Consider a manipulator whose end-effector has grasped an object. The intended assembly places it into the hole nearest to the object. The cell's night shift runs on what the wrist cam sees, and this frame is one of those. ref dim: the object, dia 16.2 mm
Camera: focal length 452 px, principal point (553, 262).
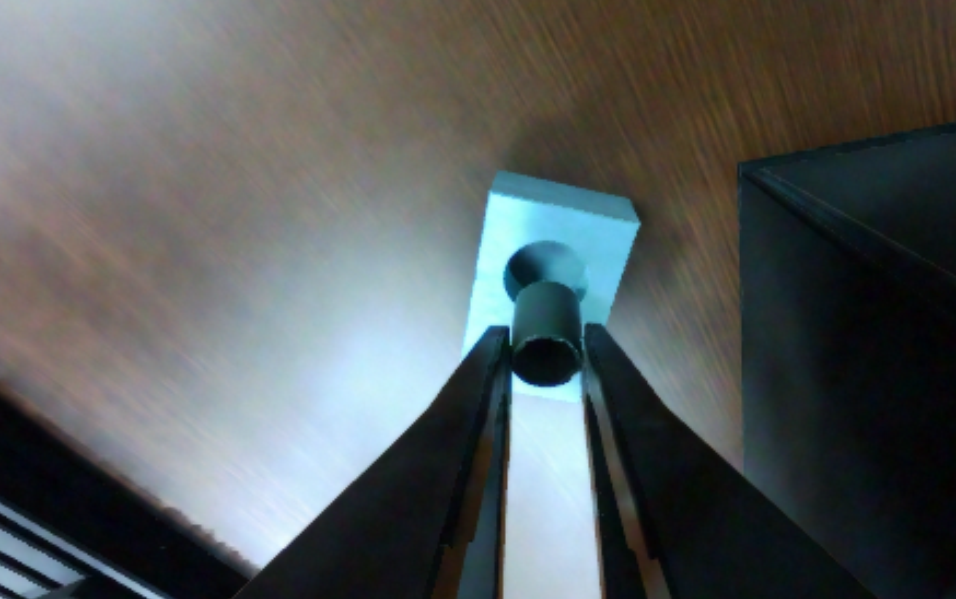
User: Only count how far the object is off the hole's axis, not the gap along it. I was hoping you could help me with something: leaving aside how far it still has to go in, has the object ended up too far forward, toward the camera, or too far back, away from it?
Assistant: back
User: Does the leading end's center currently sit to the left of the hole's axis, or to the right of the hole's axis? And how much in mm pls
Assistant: 0.4 mm right
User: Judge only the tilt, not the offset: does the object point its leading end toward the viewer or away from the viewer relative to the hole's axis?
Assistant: toward
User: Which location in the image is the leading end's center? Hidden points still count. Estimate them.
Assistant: (547, 306)
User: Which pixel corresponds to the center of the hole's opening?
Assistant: (546, 280)
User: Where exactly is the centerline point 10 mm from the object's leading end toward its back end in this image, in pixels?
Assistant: (547, 333)
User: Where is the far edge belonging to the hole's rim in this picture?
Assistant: (545, 316)
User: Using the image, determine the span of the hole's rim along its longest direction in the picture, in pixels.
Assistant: 86
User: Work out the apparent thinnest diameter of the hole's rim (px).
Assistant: 75
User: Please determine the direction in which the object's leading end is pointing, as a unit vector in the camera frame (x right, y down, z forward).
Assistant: [0.00, -0.54, 0.84]
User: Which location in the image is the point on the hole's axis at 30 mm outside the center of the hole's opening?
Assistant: (544, 357)
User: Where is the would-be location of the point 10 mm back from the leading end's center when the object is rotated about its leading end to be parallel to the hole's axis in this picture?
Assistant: (547, 330)
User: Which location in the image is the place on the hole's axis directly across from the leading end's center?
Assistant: (546, 288)
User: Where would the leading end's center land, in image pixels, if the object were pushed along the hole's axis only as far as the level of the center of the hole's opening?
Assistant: (547, 297)
